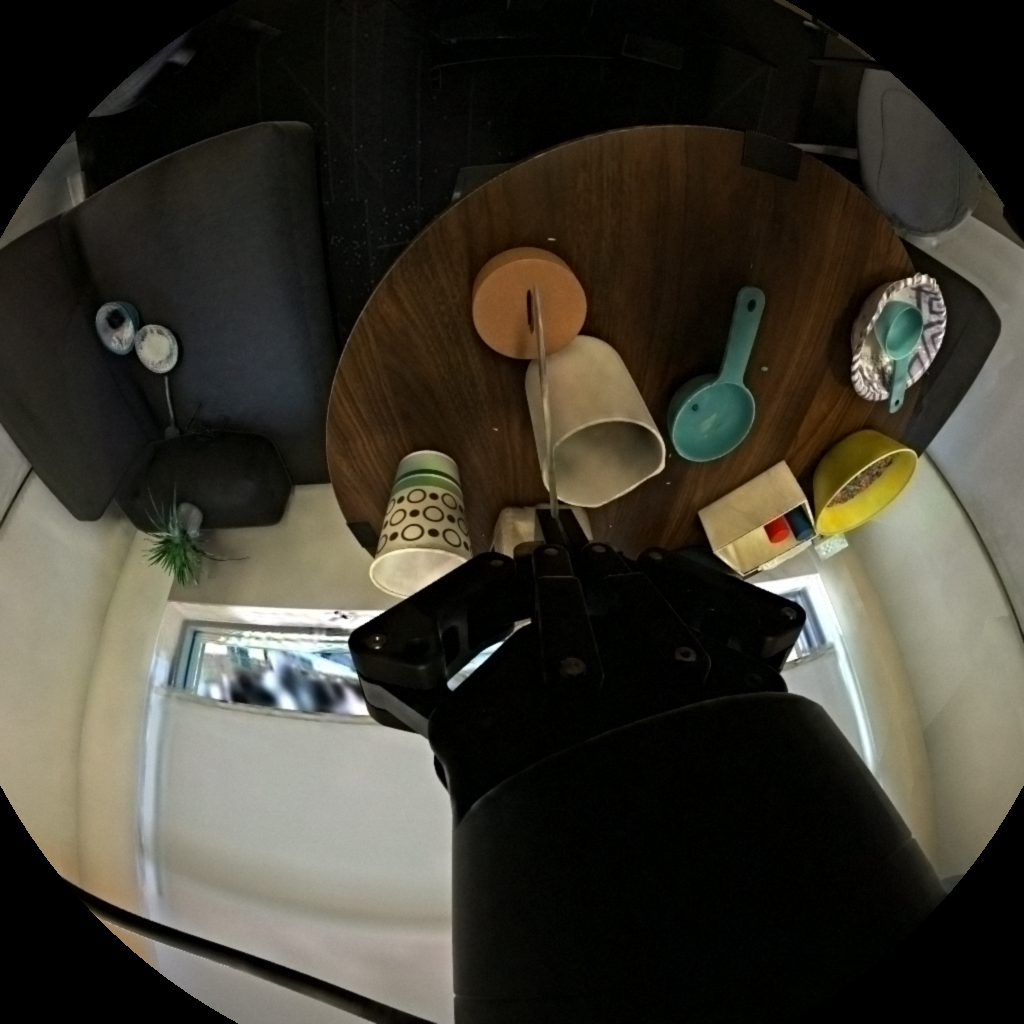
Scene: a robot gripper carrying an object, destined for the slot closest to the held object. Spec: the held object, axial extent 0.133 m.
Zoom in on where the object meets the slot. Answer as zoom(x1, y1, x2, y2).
zoom(310, 100, 720, 510)
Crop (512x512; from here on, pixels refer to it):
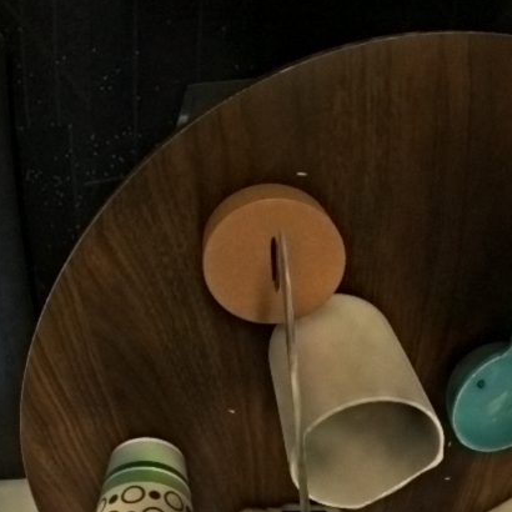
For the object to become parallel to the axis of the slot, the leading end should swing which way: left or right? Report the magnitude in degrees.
9° left
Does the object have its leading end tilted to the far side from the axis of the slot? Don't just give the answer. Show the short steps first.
If it were straight, the object would be seen about 25° from end-on
It's seen about 48° from end-on
Its rear end leans 48 - 25 = 23° to the far side, so its leading end points to the near side
=> no
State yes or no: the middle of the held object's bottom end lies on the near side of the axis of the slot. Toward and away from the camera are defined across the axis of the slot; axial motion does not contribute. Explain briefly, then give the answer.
Leading end at (281, 253), slot at (275, 265)
Gap along the axis ≈ 35.9 mm
Pushed straight in, it lands at (271, 224)
Its miss has a component of 40.1 px to the near side
Scale that way ≈ 1.81 px/mm
Offset = 40.1 / 1.81 = 22.2 mm
=> yes
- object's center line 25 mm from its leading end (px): (286, 299)
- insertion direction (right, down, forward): [-0.09, -0.80, 0.59]
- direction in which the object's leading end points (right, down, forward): [-0.05, -0.98, 0.21]
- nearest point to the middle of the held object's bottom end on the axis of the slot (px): (285, 298)
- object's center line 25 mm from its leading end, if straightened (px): (290, 278)
